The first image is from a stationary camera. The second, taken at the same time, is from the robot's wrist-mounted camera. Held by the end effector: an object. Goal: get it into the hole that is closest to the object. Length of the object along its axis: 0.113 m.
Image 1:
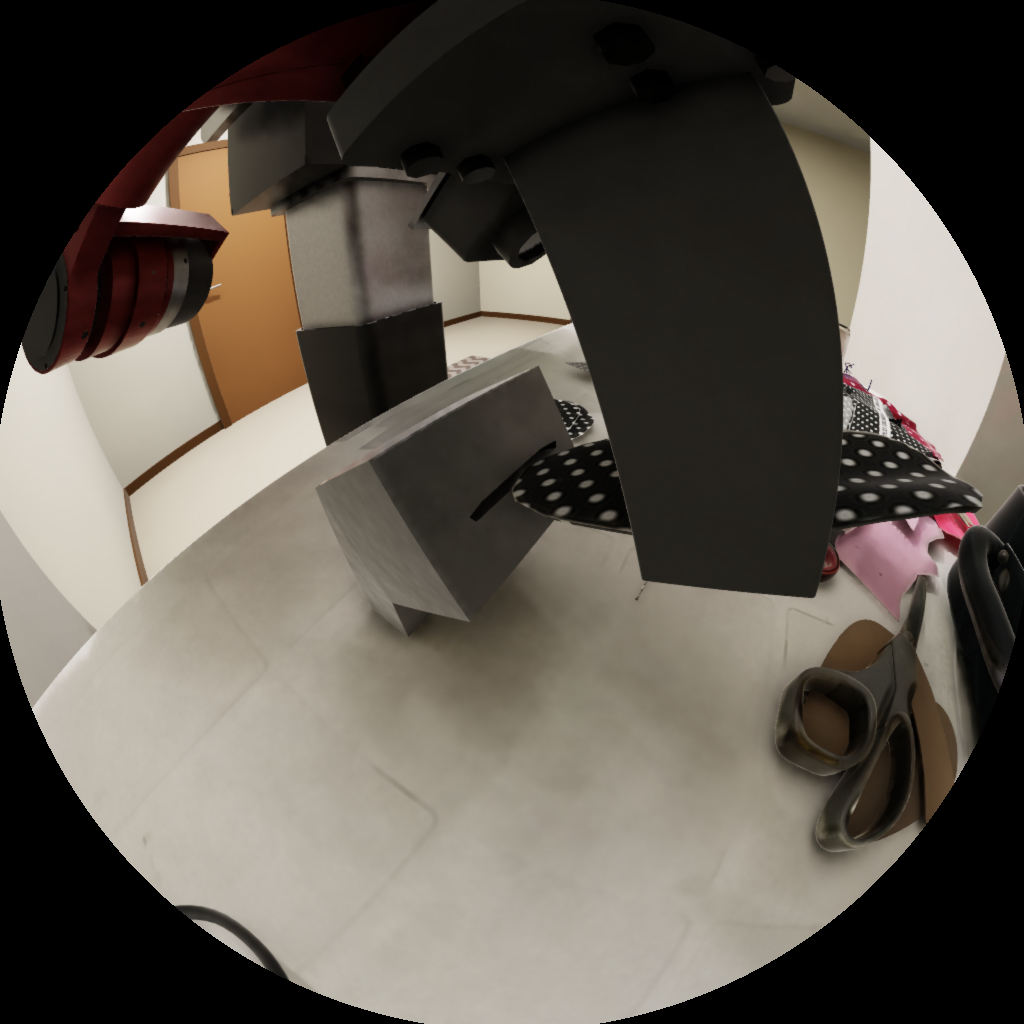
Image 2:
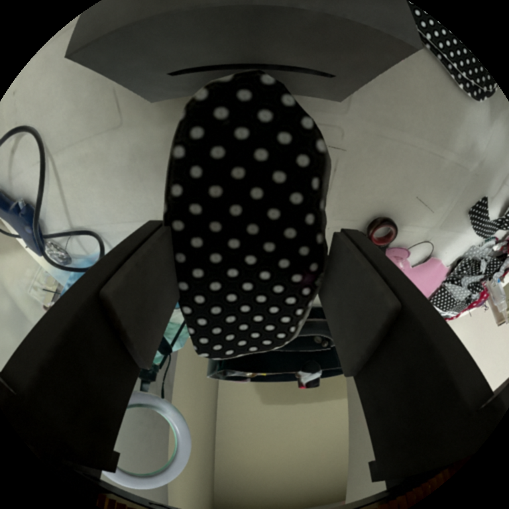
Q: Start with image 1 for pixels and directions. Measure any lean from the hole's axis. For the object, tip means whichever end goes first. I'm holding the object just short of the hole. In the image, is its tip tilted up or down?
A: Up
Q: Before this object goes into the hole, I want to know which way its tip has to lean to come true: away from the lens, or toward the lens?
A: Away from the lens
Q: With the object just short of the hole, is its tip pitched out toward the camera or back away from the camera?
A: Out toward the camera
